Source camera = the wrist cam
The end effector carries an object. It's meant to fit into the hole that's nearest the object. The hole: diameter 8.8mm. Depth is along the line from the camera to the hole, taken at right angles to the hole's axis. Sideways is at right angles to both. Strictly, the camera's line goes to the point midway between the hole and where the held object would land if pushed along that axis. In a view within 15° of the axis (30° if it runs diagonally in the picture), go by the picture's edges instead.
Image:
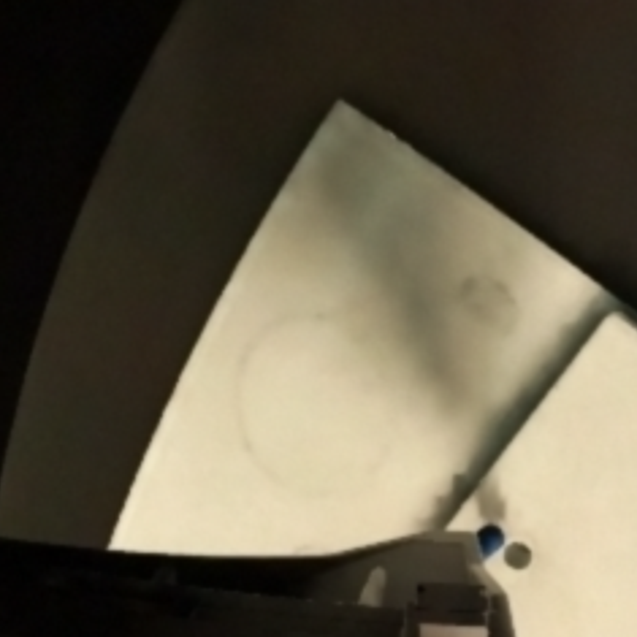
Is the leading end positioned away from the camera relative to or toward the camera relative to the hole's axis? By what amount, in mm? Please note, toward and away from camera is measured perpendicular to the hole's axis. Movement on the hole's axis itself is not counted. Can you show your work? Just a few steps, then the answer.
Leading end at [492, 536], hole at [517, 556]
Gap along the axis ≈ 6.7 mm
Pushed straight in, it lands at [498, 528]
Its miss has a component of 13.6 px toward the camera
Scale that way ≈ 2.98 px/mm
Offset = 13.6 / 2.98 = 4.6 mm
Answer: toward, 4.6 mm
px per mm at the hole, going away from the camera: 2.9
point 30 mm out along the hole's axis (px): [492, 600]
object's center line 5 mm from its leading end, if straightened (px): [488, 542]
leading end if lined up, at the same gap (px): [512, 564]
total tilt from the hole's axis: 9 degrees
